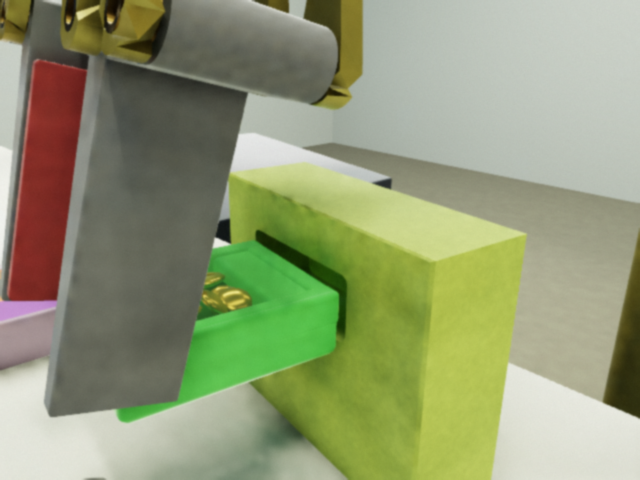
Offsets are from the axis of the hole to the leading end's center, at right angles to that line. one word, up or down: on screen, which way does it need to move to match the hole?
up
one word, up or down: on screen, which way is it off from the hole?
down
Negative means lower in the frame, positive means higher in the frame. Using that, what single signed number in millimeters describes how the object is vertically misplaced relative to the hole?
-2.1 mm
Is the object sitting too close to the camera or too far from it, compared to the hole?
Too far
